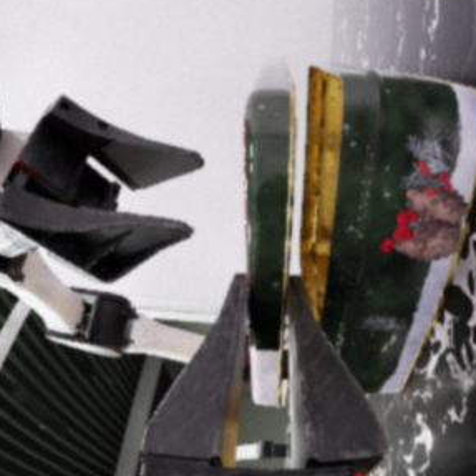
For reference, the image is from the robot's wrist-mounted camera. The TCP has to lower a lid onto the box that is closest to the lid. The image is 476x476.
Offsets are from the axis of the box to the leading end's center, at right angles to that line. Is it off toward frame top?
No
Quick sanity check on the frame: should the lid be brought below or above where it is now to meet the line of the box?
Above
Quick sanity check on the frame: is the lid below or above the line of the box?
Below
